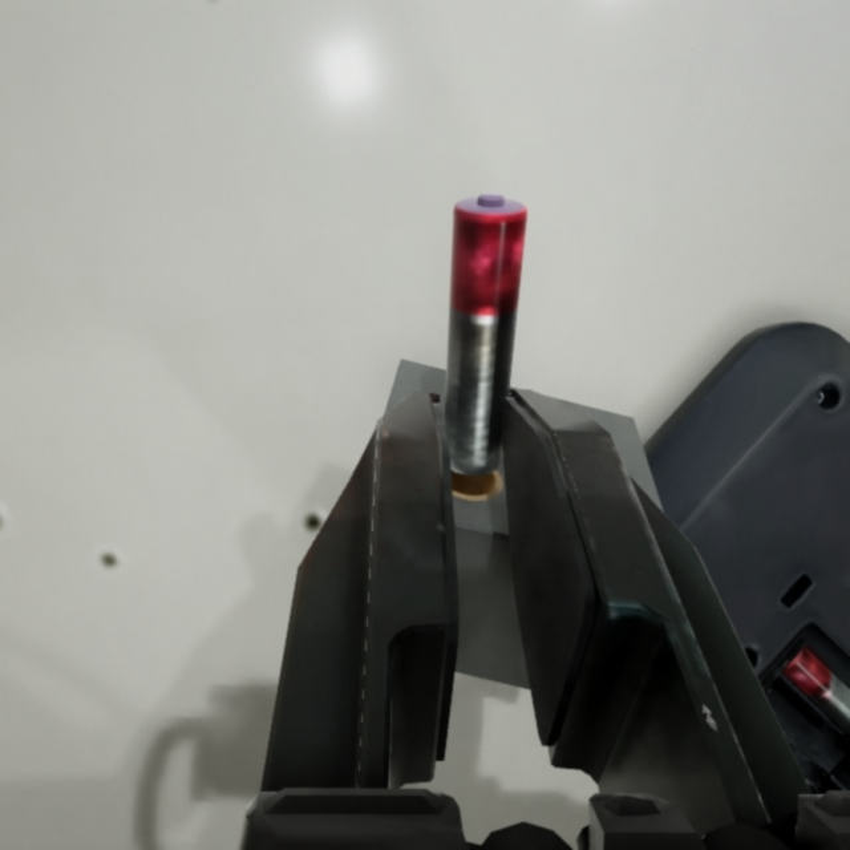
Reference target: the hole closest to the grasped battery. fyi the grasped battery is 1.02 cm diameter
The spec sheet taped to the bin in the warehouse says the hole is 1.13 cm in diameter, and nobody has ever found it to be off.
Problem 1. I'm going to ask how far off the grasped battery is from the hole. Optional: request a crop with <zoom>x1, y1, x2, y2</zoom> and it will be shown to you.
<zoom>400, 270, 690, 560</zoom>
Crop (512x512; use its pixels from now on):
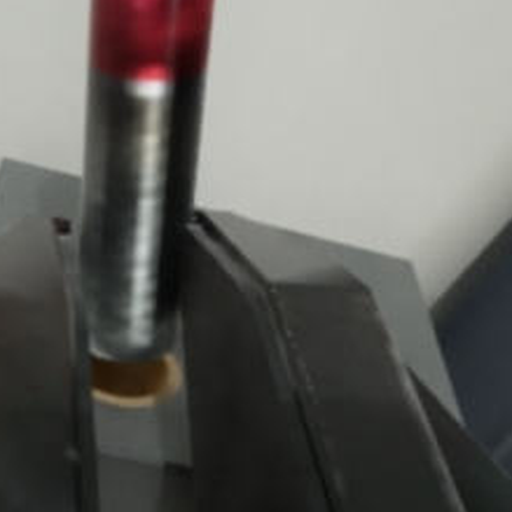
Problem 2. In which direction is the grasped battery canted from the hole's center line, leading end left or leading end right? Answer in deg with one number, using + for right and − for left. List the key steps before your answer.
Leading end at (127, 337)
30 mm back along its center line: (148, 46)
If it were straight, that would be at (220, 58)
The difference has a component of 71.9 px left
At about 11.87 px/mm, that's 71.9 / 11.87 = 6.1 mm
Its rear end leans asin(6.1 / 30) = 12° that way, so its leading end points right
=> 12
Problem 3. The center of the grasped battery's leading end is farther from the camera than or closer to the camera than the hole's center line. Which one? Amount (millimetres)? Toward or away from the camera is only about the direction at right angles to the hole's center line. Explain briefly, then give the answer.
Leading end at (127, 337), hole at (115, 361)
Gap along the axis ≈ 4.3 mm
Pushed straight in, it lands at (116, 371)
Its miss has a component of 9.3 px closer to the camera
Scale that way ≈ 5.81 px/mm
Offset = 9.3 / 5.81 = 1.6 mm
=> Closer, 1.6 mm
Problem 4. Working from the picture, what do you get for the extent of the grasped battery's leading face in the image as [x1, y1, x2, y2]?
[74, 308, 179, 368]
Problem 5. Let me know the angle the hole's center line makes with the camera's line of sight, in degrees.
54 deg
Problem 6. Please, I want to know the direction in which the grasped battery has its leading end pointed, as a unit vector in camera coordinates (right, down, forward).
[-0.02, 0.85, 0.53]
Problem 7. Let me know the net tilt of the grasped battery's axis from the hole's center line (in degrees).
12 deg
